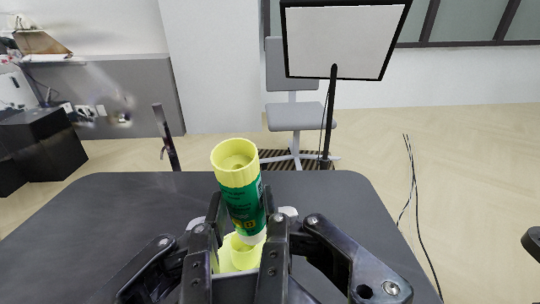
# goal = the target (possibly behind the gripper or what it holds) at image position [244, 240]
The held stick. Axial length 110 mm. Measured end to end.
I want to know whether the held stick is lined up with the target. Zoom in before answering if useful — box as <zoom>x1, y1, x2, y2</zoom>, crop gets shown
<zoom>150, 104, 350, 304</zoom>
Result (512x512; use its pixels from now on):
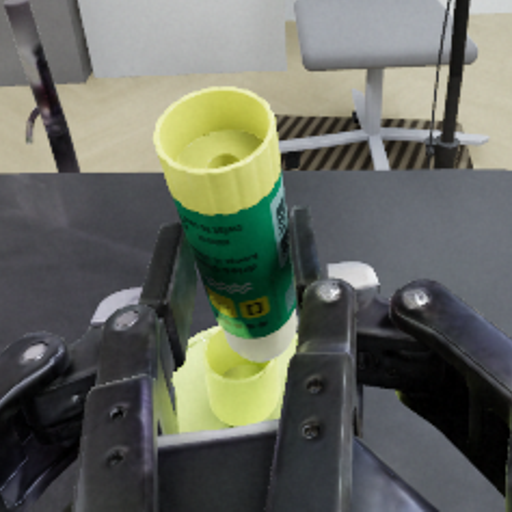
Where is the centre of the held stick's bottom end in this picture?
(262, 330)
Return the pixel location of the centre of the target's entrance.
(240, 349)
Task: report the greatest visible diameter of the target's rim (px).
70 px
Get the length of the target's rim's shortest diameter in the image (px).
56 px
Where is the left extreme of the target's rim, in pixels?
(205, 354)
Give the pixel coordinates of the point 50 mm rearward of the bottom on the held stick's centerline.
(245, 258)
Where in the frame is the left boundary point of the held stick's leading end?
(229, 335)
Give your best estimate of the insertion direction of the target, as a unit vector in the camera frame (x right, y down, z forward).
[0.01, 0.86, 0.51]
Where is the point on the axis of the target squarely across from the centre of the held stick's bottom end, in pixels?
(236, 315)
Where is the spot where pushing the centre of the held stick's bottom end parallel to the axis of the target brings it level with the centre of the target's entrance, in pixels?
(264, 364)
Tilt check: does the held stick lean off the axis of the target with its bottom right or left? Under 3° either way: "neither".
right
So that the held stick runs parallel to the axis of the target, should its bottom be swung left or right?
left
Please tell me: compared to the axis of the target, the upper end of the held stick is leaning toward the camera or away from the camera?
toward
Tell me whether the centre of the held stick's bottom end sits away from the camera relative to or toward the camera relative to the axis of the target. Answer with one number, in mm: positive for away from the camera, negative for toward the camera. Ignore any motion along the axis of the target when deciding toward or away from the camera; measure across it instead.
-8.9
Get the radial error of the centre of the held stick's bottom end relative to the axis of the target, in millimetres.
12.7 mm
